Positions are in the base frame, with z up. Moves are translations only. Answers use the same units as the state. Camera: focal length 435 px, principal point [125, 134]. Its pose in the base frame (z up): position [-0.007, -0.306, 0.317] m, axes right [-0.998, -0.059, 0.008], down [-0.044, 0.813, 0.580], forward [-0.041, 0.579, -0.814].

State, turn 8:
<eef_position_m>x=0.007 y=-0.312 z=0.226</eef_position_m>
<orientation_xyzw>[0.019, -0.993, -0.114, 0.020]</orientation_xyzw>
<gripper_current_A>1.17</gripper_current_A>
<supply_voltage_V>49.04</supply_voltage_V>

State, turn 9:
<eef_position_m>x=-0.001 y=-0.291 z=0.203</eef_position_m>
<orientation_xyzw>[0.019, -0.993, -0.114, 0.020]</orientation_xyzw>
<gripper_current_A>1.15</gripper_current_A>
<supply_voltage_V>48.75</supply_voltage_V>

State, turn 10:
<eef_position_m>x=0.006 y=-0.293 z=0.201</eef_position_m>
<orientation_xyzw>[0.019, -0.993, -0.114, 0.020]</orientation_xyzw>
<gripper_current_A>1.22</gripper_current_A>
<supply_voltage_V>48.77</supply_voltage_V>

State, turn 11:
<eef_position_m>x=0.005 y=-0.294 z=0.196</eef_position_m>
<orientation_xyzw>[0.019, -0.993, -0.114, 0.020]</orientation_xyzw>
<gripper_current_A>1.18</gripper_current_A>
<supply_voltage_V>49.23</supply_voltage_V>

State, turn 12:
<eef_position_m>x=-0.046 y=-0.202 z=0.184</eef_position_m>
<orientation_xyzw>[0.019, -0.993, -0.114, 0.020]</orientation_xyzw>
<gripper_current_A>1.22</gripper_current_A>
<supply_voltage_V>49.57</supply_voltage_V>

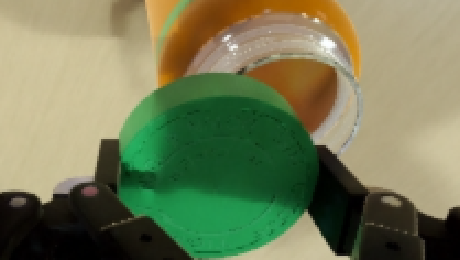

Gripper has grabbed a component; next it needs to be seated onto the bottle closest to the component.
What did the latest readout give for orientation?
[0.019, -0.993, -0.114, 0.020]
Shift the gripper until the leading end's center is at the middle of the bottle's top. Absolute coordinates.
x=-0.073 y=-0.212 z=0.176
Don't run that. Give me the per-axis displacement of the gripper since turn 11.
x=-0.051 y=0.092 z=-0.012
